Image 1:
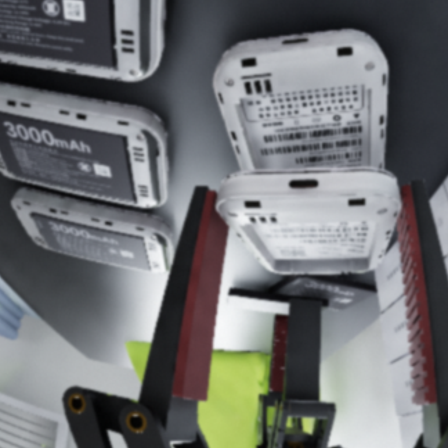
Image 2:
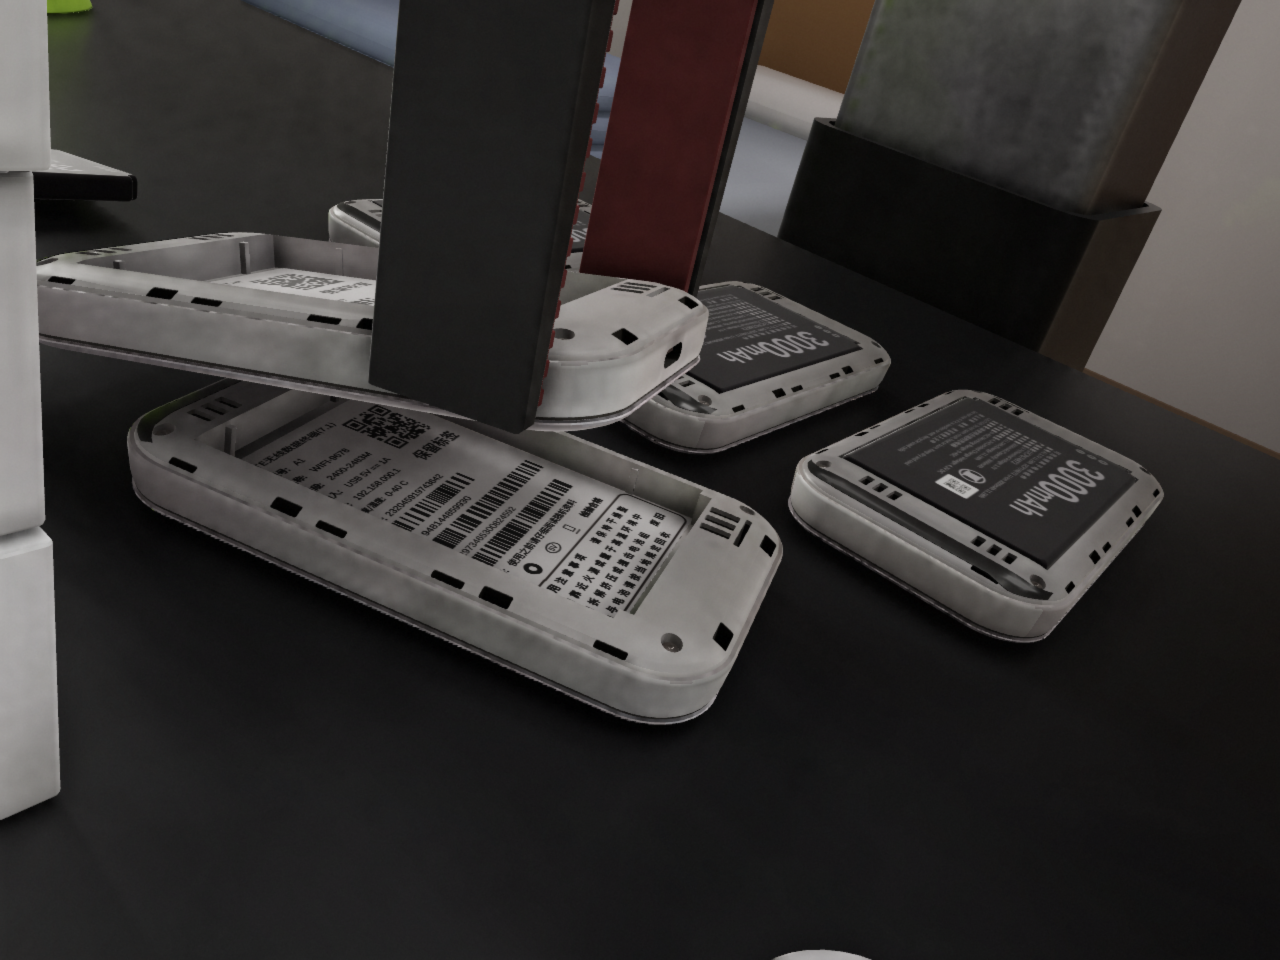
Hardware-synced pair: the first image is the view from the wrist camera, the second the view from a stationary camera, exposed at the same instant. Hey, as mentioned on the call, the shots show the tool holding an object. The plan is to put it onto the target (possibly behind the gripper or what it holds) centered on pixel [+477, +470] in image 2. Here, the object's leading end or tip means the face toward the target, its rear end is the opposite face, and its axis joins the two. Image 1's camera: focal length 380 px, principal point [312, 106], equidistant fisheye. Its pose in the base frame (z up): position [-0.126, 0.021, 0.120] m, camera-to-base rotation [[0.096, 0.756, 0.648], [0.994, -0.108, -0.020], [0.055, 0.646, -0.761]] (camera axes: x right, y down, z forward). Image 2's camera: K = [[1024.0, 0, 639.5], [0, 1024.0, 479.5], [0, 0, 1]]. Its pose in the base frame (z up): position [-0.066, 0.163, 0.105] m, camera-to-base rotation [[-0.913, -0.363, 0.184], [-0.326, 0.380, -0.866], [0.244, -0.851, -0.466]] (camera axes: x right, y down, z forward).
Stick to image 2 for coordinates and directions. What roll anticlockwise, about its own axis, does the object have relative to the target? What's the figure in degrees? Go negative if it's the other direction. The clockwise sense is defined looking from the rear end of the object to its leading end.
-0.7
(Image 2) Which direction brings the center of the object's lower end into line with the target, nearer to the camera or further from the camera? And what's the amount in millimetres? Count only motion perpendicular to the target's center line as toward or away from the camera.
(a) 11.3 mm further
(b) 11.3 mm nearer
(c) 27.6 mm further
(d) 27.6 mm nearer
b
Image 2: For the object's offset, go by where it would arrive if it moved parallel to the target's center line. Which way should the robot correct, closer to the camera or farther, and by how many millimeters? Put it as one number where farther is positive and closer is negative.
-11.3 mm
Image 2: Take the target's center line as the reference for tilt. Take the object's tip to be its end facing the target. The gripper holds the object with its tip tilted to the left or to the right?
The tip is tilted to the right.
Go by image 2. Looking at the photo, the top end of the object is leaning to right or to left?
left
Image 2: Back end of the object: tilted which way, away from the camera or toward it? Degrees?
Away from the camera, 9.6°
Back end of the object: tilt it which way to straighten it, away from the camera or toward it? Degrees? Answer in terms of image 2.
Toward the camera, 9.6°
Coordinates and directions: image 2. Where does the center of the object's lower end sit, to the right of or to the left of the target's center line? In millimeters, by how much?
Left, 20.5 mm
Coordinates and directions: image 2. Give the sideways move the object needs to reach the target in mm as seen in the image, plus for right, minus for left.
+20.5 mm
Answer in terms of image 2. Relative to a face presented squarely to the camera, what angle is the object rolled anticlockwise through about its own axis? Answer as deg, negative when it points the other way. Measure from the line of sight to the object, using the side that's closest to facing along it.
-32.8
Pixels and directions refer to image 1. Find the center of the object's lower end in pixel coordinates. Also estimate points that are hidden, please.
[316, 220]
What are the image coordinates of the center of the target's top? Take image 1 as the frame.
[311, 162]
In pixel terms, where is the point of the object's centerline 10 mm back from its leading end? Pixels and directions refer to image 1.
[315, 242]
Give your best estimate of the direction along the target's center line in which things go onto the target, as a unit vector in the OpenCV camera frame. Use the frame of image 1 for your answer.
[-0.05, -0.65, 0.76]
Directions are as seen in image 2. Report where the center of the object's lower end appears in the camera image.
[376, 354]
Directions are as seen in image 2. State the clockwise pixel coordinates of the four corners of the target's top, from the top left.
[113, 421], [322, 331], [784, 512], [703, 674]
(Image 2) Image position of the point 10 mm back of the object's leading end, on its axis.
[375, 297]
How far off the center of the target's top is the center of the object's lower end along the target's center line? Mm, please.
13.6 mm
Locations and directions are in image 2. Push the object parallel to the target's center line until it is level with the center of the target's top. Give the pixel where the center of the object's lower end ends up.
[367, 422]
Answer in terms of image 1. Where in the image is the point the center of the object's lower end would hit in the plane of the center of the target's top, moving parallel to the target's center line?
[314, 196]
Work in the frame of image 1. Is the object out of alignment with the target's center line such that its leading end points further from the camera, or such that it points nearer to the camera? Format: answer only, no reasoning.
Nearer
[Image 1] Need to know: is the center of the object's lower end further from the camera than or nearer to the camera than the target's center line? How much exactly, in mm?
Further, 23.4 mm
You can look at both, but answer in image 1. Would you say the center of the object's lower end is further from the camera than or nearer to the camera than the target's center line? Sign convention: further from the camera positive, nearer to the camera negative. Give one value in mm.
23.4
